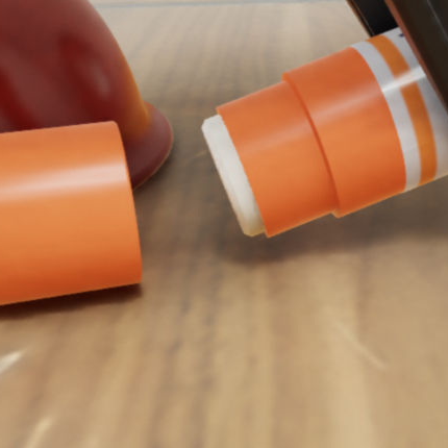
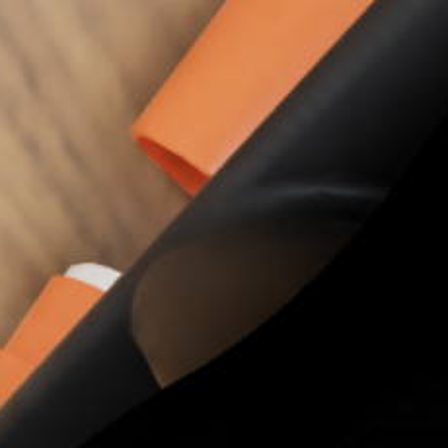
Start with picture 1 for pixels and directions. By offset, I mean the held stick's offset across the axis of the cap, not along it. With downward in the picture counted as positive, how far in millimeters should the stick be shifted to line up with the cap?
+1.4 mm
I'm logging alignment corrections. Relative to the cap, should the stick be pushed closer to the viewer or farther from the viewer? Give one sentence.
It should be pushed closer to the viewer.
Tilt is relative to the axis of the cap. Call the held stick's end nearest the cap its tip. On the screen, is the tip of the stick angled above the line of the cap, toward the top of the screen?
No
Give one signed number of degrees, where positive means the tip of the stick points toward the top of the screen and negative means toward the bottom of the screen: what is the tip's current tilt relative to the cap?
-14
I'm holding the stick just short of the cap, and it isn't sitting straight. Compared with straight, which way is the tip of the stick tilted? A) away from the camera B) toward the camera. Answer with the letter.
A
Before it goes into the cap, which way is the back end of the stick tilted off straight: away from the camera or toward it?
The back end is tilted 10° toward the camera.
